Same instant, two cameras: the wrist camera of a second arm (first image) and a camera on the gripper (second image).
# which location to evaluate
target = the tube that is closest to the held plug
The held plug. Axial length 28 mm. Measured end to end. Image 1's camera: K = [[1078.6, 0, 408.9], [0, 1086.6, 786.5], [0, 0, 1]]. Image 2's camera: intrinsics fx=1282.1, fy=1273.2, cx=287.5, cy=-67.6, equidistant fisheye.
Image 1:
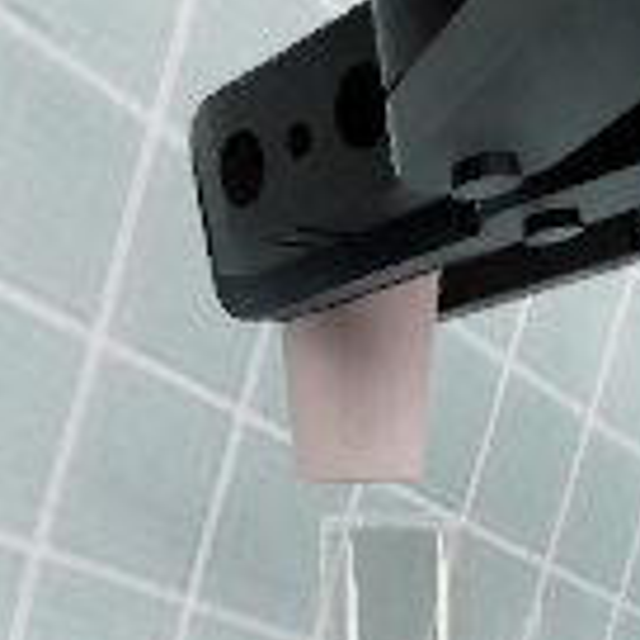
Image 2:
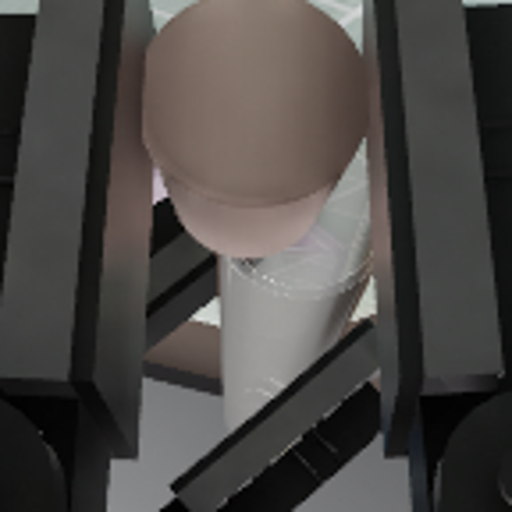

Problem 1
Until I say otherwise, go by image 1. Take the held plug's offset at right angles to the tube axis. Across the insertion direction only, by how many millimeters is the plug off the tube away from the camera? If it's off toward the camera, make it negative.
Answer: -4 mm
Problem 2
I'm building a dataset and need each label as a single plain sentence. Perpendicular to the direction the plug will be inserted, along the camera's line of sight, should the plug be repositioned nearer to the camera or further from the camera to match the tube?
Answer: It should be repositioned further from the camera.
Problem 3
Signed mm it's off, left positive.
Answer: 5 mm
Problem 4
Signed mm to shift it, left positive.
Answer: -5 mm
